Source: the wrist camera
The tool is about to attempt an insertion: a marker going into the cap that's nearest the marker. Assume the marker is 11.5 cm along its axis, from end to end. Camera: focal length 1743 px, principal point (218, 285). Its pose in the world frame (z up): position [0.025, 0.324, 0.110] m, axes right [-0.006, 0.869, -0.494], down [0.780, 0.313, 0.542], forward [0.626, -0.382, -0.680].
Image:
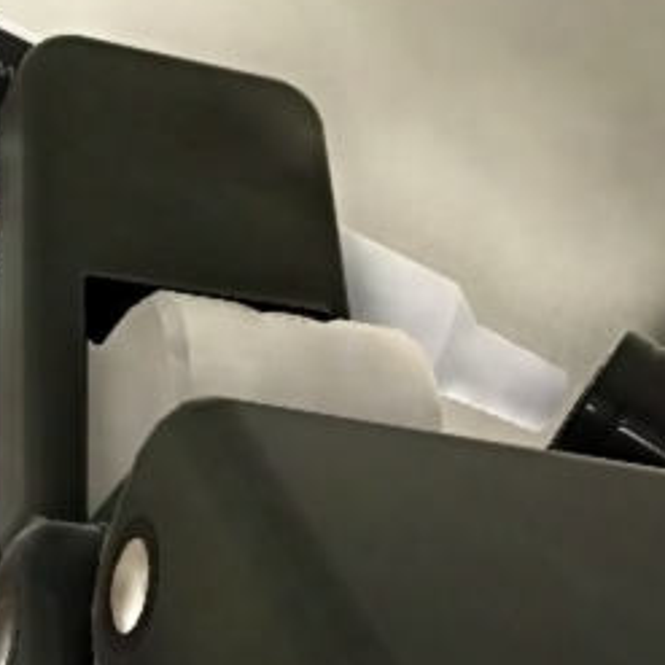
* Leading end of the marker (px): (560, 406)
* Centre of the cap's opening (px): (573, 409)
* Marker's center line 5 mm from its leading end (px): (505, 380)
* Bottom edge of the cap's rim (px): (535, 468)
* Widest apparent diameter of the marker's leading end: 67 px
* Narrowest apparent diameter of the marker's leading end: 24 px
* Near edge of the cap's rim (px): (575, 410)
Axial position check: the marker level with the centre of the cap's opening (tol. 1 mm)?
Yes
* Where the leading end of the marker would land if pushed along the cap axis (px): (571, 413)
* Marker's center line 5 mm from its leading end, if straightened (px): (506, 371)
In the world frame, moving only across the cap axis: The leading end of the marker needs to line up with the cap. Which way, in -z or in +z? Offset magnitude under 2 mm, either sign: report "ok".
ok
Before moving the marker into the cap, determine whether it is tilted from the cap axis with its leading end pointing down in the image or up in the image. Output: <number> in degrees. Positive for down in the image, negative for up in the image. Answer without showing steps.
-7
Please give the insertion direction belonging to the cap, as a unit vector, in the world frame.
[0.30, 0.96, 0.01]
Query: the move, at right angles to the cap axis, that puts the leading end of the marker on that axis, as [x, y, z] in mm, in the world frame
[-0.3, 0.1, -0.2]
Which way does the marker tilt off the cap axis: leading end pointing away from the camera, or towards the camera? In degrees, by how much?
Away, 20°
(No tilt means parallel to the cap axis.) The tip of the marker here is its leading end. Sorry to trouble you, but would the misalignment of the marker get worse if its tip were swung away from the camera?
Yes
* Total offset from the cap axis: 0.3 mm
